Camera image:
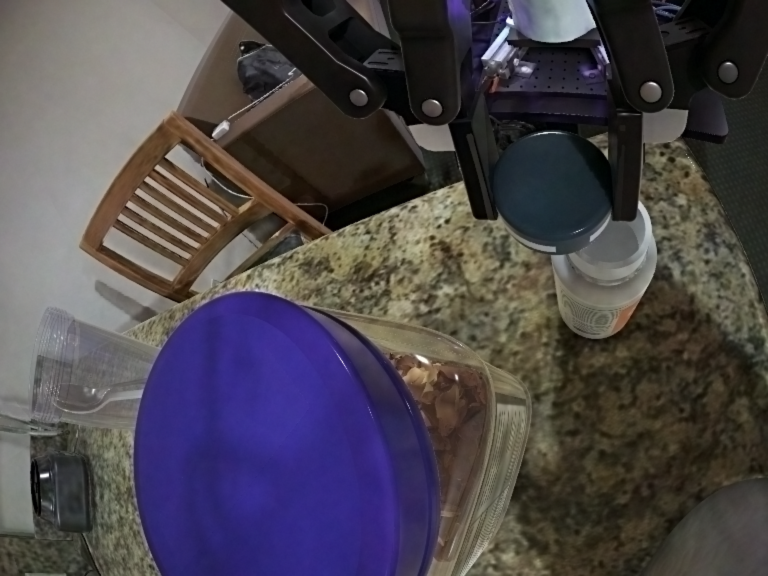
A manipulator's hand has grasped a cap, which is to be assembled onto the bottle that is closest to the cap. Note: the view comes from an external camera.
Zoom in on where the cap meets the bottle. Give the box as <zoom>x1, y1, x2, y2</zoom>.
<zoom>450, 90, 750, 390</zoom>
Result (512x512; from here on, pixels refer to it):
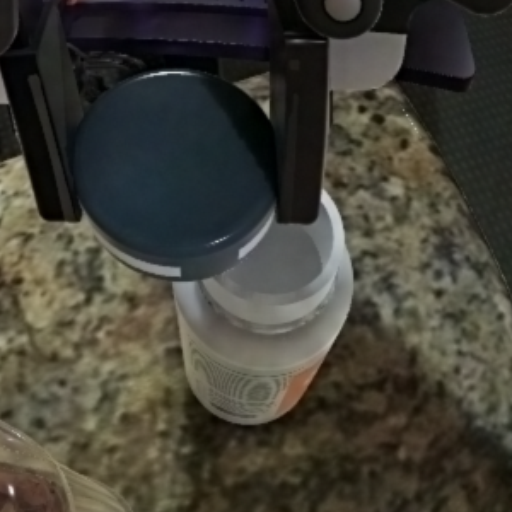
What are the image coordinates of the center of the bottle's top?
[269, 230]
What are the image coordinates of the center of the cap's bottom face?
[179, 188]
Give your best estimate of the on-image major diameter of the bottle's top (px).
154
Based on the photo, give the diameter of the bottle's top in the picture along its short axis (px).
140
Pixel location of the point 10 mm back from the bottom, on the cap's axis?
[175, 162]
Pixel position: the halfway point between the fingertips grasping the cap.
[179, 195]
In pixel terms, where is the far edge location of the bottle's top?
[265, 162]
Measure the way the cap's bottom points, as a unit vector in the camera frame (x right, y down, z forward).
[0.47, 0.25, 0.85]
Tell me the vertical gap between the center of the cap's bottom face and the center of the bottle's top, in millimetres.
25
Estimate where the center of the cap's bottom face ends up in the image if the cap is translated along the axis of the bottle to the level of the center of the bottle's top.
[187, 246]
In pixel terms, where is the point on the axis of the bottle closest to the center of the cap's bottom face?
[275, 168]
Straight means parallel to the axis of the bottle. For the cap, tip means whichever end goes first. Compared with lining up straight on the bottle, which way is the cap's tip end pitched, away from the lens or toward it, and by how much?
Away from the lens, 4°
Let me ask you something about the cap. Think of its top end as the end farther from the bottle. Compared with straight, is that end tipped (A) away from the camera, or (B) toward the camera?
B
